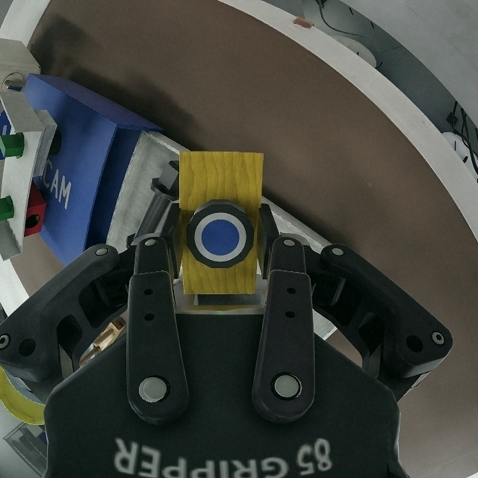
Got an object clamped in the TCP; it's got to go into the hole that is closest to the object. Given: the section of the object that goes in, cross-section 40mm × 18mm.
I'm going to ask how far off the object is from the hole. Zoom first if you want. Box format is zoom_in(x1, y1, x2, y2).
zoom_in(70, 120, 330, 380)
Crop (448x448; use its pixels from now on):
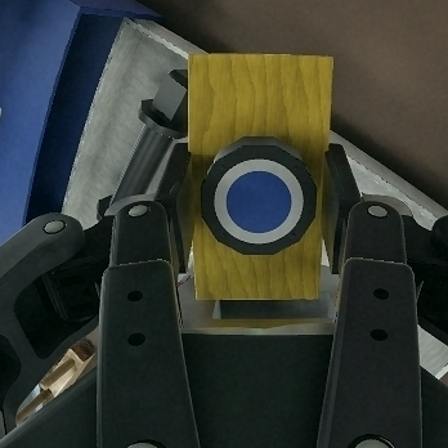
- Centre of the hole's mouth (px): [273, 304]
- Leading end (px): [257, 286]
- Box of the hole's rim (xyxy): [211, 290, 336, 318]
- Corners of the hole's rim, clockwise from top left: [218, 291], [329, 290], [336, 317], [211, 318]
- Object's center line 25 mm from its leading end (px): [257, 218]
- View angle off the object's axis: 60.1°
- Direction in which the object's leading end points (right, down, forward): [-0.03, 0.95, 0.32]
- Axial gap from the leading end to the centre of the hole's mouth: 0.60 cm
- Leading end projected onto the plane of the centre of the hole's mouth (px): [257, 301]
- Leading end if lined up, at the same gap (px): [273, 289]

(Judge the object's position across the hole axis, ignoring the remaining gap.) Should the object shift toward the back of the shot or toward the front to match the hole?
Toward the front

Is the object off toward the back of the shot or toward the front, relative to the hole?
Toward the back

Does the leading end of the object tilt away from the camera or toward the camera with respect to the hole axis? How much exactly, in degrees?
1.3° away

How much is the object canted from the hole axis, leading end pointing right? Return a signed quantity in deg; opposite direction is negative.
-1.3

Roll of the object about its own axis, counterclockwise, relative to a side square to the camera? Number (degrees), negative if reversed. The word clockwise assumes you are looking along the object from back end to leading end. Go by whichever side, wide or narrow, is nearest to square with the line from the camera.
+0.8
